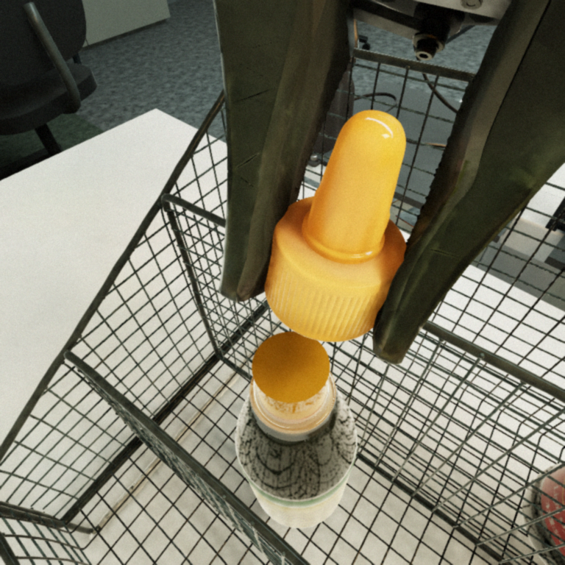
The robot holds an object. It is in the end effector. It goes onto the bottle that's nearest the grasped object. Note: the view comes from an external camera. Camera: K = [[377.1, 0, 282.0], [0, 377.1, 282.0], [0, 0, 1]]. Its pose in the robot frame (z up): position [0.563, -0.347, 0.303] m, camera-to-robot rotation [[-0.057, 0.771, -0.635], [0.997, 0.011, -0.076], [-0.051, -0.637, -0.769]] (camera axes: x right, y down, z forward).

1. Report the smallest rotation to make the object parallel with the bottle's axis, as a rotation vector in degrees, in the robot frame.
[9, 0, 0]
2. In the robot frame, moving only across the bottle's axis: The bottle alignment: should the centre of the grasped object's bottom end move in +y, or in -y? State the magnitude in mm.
9.6 mm -y
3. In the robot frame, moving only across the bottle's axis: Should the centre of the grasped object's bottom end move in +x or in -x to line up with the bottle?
+x
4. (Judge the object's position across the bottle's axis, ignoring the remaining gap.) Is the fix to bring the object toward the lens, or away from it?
Toward the lens, 3.3 mm.
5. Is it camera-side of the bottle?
No.
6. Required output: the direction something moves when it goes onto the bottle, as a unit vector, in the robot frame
[0.00, 0.00, -1.00]
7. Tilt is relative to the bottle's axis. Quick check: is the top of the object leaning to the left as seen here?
No.
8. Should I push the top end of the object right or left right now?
Left
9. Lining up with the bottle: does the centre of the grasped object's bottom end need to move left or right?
Left
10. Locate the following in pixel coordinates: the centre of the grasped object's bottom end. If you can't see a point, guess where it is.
(324, 290)
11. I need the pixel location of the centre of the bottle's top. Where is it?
(290, 364)
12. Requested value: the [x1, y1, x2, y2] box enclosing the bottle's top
[252, 331, 329, 402]
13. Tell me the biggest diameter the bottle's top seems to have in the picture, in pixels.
78
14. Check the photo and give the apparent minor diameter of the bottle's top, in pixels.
70
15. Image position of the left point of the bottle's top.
(251, 364)
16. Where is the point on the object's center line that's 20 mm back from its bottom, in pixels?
(342, 233)
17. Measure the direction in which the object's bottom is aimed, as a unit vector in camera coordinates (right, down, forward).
[-0.11, 0.63, 0.77]
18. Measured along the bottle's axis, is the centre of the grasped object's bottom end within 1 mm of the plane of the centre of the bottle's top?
No
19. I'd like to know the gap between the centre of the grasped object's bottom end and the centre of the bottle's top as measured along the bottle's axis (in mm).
34.1
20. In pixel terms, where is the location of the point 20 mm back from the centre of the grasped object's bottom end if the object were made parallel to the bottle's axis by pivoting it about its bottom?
(327, 233)
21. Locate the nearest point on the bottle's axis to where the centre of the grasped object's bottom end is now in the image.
(286, 301)
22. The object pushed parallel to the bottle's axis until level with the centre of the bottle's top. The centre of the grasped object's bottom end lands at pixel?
(320, 355)
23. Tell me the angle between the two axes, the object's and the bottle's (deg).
9.4
